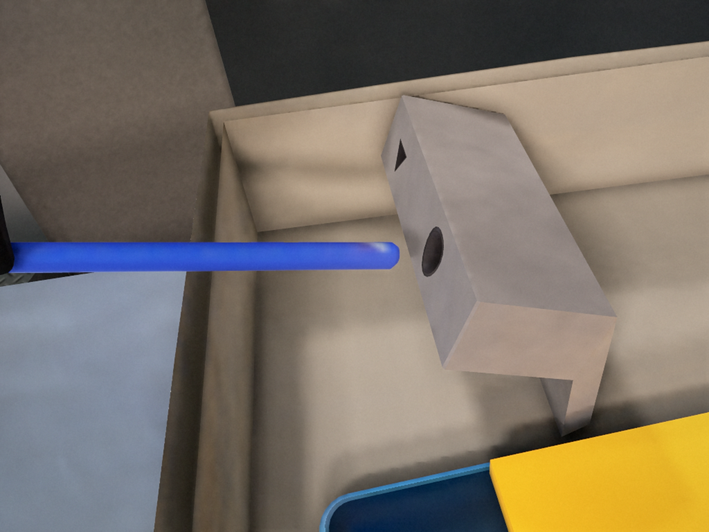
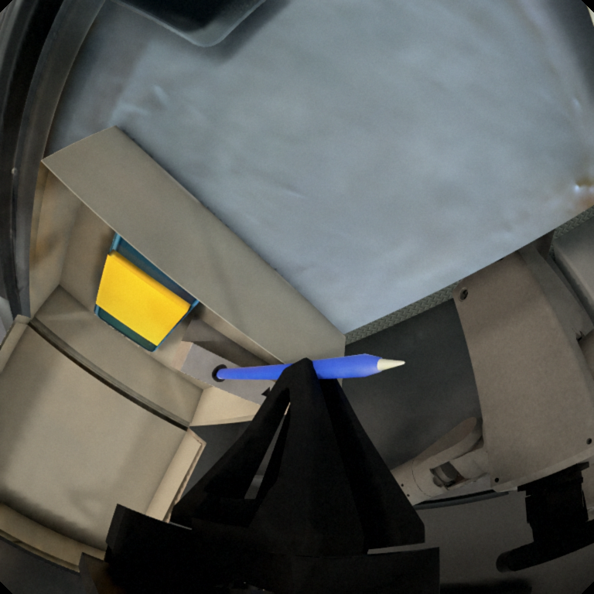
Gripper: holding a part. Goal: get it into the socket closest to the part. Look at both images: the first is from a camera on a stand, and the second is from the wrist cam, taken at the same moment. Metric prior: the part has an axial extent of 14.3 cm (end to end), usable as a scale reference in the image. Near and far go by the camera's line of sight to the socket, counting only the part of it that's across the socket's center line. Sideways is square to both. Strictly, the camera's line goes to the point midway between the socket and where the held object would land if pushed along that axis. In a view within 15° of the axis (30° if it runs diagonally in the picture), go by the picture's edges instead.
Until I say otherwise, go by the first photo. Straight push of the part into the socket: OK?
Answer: Not yet. Tilt the part's back end 7° up in the image and 3° closer to the camera, pivoting on its leading end. Move the part 1.6 mm up in the image and 3.8 mm farther from the camera. Then slide it straight in.
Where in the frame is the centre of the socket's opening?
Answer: [432, 253]
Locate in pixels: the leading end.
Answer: [398, 256]
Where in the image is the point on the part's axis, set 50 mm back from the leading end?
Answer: [190, 257]
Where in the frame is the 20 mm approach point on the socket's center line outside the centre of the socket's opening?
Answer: [357, 244]
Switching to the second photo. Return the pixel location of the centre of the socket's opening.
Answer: [220, 372]
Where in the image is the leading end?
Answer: [220, 373]
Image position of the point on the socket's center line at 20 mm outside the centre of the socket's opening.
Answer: [230, 376]
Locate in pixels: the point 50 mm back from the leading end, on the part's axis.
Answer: [253, 373]
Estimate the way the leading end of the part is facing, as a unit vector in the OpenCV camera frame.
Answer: [-0.61, 0.24, 0.76]
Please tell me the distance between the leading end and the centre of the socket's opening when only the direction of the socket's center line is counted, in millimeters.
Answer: 10.3 mm
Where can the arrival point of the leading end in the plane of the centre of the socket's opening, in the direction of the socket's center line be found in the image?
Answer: [215, 372]
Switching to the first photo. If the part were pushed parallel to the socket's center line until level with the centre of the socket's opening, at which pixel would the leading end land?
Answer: [437, 260]
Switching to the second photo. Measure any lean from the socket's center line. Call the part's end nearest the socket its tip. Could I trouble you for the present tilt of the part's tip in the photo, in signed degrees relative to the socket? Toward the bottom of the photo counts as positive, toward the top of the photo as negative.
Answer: +8°
